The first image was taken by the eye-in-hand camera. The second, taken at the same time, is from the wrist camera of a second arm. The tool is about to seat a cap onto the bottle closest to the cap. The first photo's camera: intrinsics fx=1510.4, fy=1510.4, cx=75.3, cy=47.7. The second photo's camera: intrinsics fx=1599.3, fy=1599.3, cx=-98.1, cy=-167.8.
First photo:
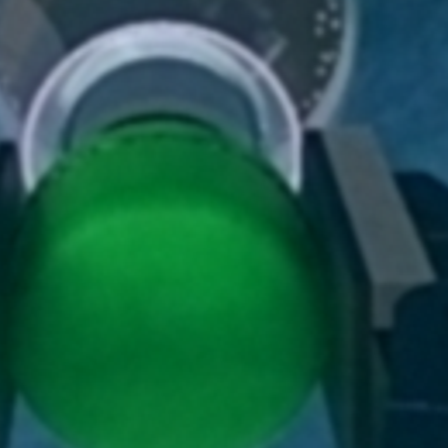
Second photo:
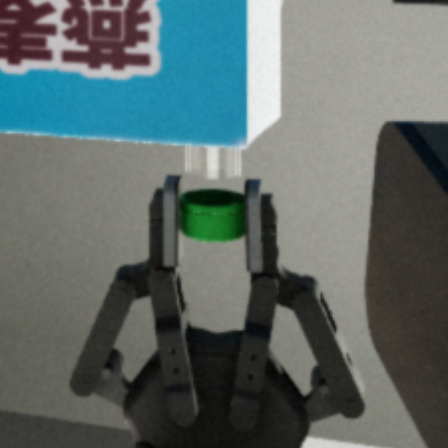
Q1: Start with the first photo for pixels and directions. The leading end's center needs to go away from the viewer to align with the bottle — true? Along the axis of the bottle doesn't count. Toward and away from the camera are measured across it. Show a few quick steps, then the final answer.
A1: The first photo: leading end at (162,261), bottle at (161,208)
The second photo: leading end at (212,197), bottle at (212,173)
Let g be the gap along the axis, d the offset away from the first photo's camera, and s the offset to the right in the first photo
s ≈ 0.0 mm
In the first photo it looks 5.4 mm out along the axis: 0.35 g + 0.94 d = 5.4
In the second photo it looks 10.6 mm out along the axis: 0.98 g - 0.18 d + 0.01 s = 10.6
Solving: g = 11.1 mm, d = 1.6 mm
Final answer: No
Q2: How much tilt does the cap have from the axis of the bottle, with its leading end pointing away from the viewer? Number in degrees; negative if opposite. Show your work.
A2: If it were straight, the cap would be seen about 22° from end-on
It's seen about 27° from end-on
Its back end leans 27 - 22 = 5° away from the viewer, so its leading end points toward the viewer
Final answer: -5
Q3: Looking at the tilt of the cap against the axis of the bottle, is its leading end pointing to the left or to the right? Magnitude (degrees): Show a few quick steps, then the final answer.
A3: Leading end at (162,261)
10 mm back along its center line: (164,309)
If it were straight, that would be at (162,302)
The difference has a component of 2.2 px to the right
At about 10.57 px/mm, that's 2.2 / 10.57 = 0.2 mm
Its back end leans asin(0.2 / 10) = 1° that way, so its leading end points to the left
Final answer: 1° left
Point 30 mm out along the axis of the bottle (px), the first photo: (161,327)
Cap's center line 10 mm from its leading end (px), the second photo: (213,219)
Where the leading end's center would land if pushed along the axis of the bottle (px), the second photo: (212,173)
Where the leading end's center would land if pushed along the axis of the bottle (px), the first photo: (162,222)
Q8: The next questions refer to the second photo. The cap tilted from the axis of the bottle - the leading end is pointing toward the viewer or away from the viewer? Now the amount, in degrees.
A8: 4° toward
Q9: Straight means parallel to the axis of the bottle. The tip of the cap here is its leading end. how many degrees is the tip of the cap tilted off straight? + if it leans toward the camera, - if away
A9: +4°
